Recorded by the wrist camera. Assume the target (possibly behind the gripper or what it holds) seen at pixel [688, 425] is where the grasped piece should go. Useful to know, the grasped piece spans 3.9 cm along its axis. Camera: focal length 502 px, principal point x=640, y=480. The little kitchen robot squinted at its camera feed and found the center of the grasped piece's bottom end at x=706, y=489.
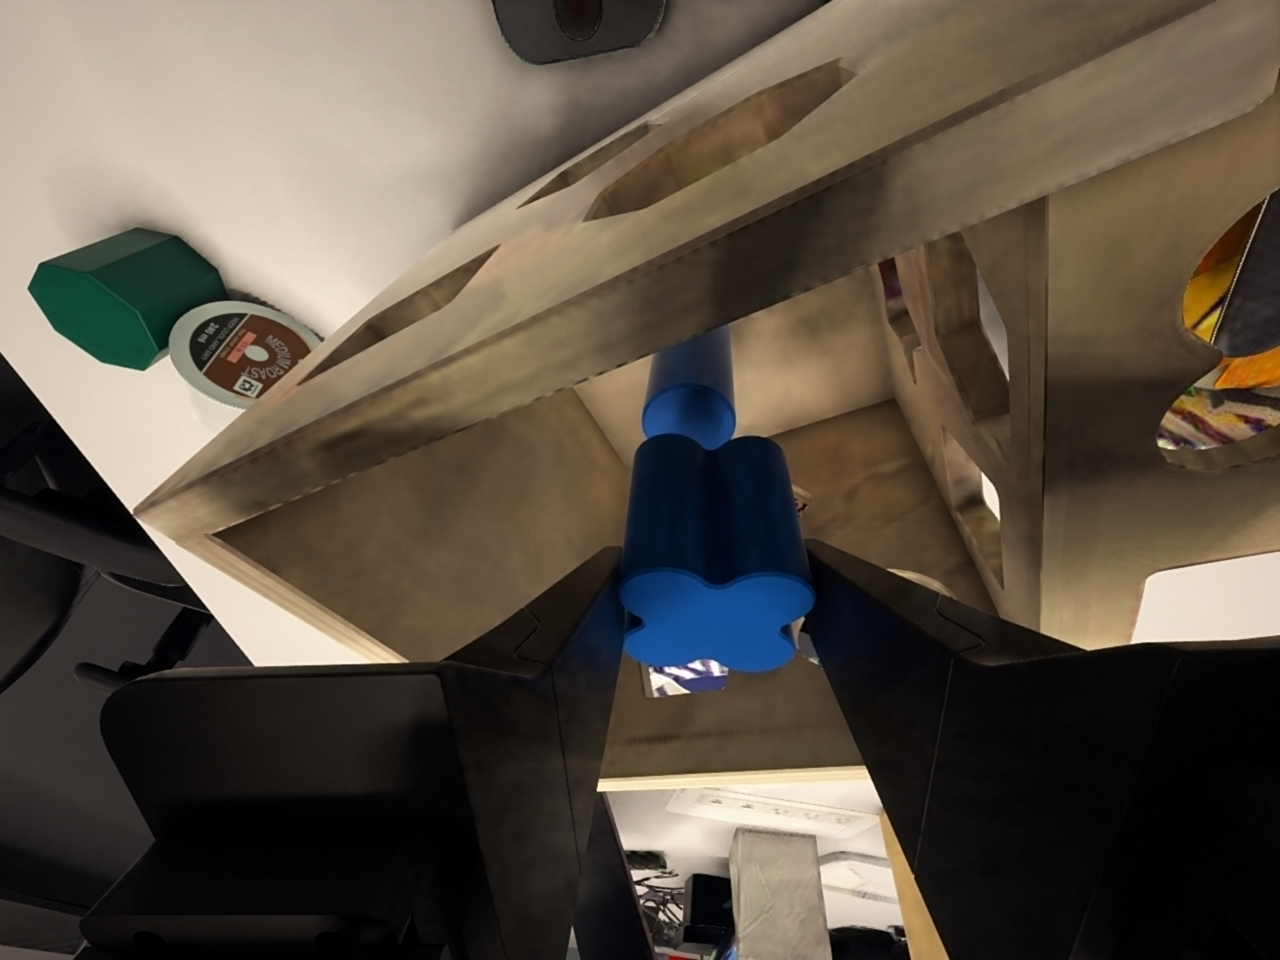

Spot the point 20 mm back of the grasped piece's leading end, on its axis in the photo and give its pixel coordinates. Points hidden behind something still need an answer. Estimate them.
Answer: x=708, y=550
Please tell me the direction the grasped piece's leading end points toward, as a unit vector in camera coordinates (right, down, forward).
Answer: [0.07, -0.68, 0.73]
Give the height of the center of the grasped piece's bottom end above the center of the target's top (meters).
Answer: 0.031
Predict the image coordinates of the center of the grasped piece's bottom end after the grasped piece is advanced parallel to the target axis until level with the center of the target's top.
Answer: x=706, y=417
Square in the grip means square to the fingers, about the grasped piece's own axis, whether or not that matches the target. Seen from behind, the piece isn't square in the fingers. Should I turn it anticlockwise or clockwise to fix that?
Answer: anticlockwise
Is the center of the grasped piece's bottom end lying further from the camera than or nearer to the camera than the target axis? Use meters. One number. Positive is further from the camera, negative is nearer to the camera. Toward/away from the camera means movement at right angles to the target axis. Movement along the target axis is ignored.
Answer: -0.003
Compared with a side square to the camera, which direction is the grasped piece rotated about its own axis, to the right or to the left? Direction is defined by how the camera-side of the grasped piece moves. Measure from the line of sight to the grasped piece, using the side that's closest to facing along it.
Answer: Right
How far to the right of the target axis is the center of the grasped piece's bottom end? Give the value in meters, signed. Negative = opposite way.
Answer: 0.005
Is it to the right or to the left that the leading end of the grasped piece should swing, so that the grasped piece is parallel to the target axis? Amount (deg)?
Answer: 2° right
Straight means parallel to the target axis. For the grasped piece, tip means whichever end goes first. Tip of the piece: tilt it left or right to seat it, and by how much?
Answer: Right by 2°
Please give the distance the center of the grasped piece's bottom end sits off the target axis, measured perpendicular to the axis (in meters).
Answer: 0.006
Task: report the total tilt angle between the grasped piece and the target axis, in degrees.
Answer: 2
